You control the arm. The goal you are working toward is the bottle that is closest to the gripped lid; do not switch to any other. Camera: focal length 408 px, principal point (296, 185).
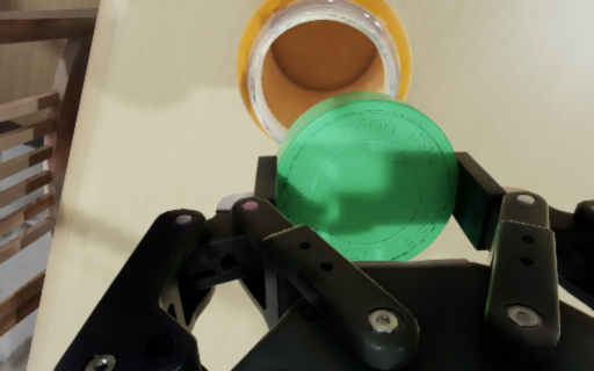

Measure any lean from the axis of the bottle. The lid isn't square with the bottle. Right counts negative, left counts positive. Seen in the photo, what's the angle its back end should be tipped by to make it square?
7°

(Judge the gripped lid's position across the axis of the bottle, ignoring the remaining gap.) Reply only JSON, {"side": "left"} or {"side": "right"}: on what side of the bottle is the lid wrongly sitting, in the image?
{"side": "right"}

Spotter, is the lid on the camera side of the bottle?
No

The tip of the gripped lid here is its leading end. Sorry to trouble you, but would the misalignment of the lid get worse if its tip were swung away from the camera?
Yes

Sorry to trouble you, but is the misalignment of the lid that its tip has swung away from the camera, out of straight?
Yes
